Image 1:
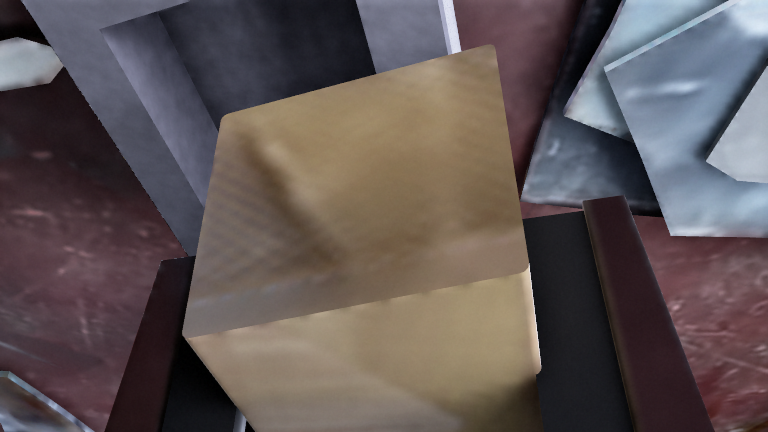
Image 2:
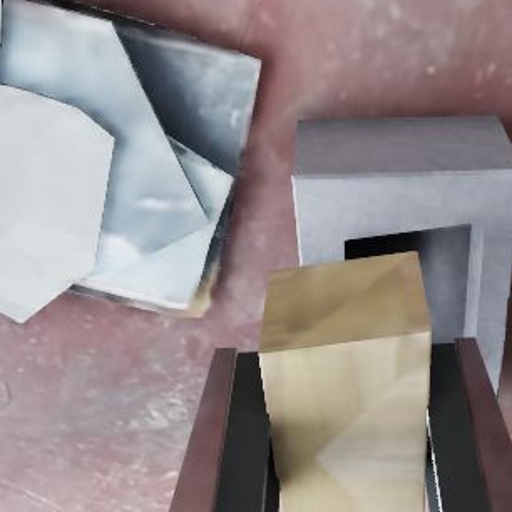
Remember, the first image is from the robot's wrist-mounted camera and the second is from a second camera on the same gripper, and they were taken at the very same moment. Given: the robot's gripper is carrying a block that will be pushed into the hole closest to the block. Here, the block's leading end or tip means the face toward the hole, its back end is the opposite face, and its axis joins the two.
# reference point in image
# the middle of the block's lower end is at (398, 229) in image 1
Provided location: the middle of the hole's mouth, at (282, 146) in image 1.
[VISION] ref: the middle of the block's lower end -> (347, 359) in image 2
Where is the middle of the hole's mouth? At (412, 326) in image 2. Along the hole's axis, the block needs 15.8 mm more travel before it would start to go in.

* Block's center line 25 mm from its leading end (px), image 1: (403, 409)
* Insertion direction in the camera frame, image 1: [-0.01, -0.76, 0.65]
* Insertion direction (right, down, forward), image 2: [-0.07, -0.63, 0.78]
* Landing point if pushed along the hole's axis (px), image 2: (346, 319)
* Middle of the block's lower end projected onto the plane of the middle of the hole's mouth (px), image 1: (396, 143)

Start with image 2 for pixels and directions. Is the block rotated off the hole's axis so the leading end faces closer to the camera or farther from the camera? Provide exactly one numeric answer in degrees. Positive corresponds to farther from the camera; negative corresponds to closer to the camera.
0

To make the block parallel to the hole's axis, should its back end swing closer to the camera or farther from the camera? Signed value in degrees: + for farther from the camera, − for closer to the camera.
0

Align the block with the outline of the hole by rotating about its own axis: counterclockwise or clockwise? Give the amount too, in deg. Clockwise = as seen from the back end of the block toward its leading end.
0°

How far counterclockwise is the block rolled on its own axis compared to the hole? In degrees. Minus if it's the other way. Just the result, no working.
0

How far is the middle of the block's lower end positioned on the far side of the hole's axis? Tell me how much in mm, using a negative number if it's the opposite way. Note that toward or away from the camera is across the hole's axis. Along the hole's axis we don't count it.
-3.6

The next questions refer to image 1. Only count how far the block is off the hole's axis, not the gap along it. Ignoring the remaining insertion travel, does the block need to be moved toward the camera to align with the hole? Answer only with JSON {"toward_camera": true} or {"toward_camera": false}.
{"toward_camera": false}
